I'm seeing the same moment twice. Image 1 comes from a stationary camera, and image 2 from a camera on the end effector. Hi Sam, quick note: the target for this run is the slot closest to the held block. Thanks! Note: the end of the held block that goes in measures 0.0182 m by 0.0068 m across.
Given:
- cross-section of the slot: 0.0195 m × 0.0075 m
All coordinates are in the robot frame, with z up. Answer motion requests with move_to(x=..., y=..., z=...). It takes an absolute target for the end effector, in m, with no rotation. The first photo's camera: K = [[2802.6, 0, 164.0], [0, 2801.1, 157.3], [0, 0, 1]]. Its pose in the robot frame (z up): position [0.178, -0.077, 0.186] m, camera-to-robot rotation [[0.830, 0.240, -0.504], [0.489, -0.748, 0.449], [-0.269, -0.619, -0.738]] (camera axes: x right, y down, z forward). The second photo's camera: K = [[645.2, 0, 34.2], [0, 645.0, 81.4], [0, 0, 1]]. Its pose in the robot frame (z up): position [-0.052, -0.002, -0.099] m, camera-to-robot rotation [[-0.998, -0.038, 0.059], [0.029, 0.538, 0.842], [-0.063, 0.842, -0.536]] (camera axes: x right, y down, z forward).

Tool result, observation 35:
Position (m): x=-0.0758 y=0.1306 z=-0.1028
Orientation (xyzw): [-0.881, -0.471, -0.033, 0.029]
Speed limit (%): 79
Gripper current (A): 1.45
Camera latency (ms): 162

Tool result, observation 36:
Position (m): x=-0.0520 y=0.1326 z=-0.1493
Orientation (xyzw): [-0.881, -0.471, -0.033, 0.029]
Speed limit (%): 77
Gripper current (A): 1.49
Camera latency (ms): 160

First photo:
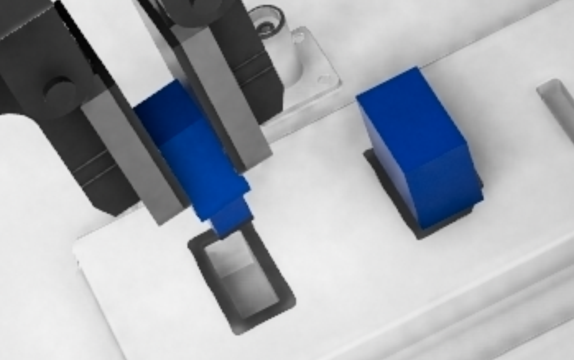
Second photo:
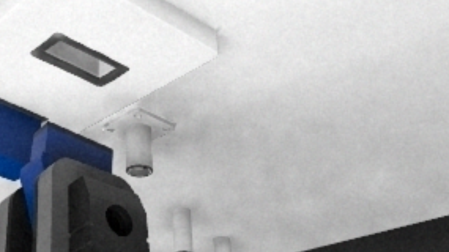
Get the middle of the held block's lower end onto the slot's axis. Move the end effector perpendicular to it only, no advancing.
move_to(x=-0.0531, y=0.1327, z=-0.1493)

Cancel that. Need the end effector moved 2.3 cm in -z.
move_to(x=-0.0520, y=0.1326, z=-0.1723)
